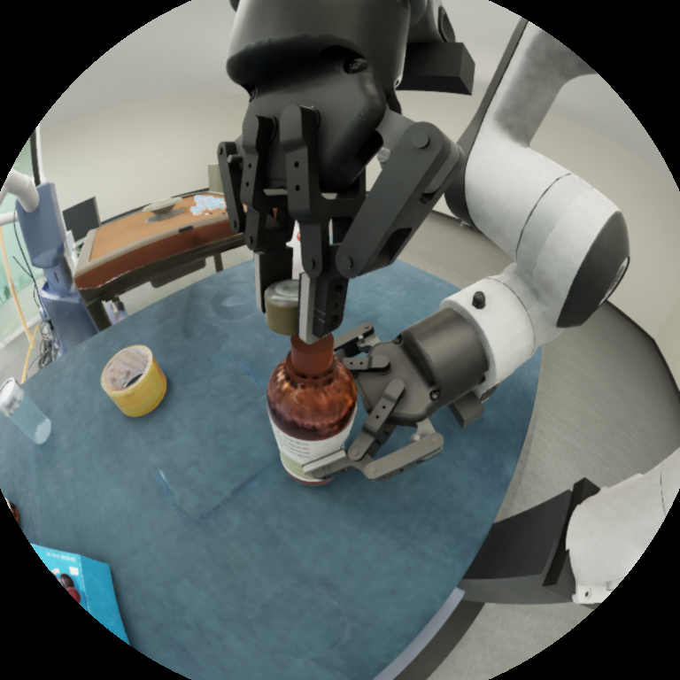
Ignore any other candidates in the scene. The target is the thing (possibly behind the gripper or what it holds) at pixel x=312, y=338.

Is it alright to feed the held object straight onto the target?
No. Move the held object 10.9 mm right and 6.0 mm toward the camera. Then slide it straight on.
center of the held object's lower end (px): (293, 318)
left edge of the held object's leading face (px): (266, 319)
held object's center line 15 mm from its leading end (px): (292, 295)
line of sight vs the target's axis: 48 deg
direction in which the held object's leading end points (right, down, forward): [-0.07, 0.76, 0.65]
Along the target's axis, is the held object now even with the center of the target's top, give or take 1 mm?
no
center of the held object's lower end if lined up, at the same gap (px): (312, 324)
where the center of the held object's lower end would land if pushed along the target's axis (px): (293, 332)
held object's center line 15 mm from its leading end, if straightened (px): (292, 295)
